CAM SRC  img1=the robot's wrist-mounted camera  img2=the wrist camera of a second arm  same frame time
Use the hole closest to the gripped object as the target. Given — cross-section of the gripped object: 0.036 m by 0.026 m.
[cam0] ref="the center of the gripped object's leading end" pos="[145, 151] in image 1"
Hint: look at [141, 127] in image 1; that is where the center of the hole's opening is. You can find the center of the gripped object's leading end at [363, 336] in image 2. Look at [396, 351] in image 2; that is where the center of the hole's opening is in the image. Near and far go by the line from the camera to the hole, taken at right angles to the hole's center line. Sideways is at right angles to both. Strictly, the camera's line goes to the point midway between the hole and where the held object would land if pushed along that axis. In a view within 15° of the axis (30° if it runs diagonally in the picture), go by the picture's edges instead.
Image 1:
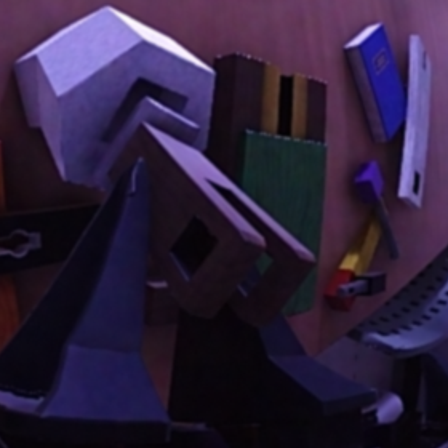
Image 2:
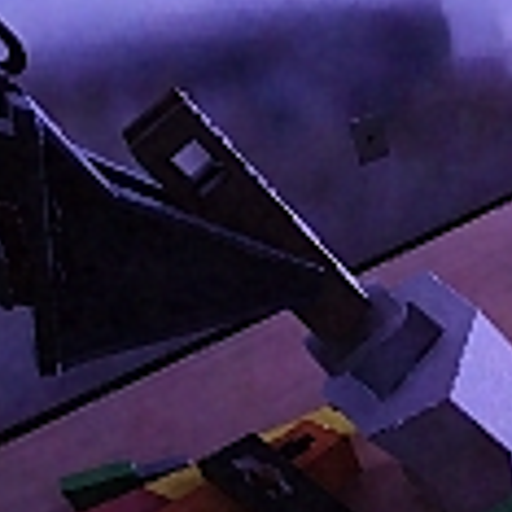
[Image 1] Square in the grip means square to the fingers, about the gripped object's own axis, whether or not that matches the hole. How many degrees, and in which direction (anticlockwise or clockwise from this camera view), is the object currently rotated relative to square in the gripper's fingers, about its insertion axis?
6°, clockwise
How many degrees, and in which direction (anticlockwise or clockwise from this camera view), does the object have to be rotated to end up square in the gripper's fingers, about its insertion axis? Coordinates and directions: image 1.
6°, anticlockwise
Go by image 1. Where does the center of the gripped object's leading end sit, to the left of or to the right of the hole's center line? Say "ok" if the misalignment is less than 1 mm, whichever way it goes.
left
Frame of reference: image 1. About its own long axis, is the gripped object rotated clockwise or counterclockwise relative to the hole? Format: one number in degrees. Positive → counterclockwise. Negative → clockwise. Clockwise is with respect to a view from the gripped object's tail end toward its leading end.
-6
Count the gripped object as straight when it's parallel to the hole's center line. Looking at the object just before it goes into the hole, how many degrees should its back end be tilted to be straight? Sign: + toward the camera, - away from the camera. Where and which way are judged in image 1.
-13°
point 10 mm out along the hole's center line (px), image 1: [151, 141]
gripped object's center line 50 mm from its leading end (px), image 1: [201, 222]
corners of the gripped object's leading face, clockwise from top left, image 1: [143, 94], [198, 125], [147, 201], [89, 175]
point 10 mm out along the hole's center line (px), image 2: [377, 335]
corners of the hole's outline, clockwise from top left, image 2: [408, 299], [446, 330], [383, 405], [347, 372]
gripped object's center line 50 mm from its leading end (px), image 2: [245, 213]
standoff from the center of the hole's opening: 12.3 mm
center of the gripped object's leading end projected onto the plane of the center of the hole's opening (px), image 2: [387, 356]
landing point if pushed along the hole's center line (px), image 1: [132, 134]
